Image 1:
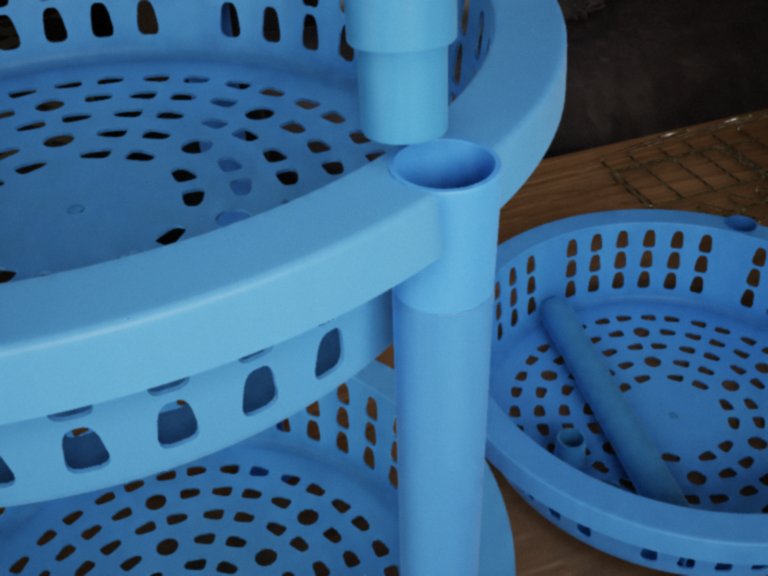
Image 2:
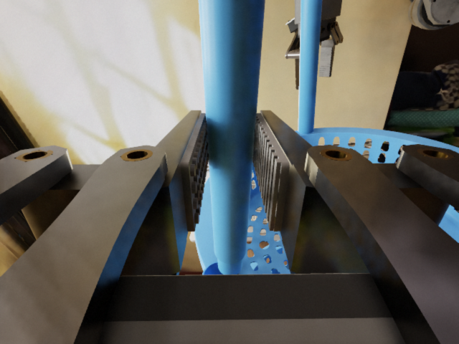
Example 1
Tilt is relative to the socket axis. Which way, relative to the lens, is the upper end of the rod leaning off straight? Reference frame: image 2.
Toward the lens

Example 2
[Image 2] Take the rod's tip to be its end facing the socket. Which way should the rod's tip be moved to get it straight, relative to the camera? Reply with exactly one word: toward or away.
toward

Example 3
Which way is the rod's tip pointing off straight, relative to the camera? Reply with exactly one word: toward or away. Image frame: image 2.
away

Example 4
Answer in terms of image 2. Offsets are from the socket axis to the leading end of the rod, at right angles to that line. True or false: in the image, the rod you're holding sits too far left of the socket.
False

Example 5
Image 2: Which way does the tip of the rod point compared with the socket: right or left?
Left

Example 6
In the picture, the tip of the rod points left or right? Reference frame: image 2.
left

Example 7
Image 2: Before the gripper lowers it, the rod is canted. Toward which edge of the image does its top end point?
Right

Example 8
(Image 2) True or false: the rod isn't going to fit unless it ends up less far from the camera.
True
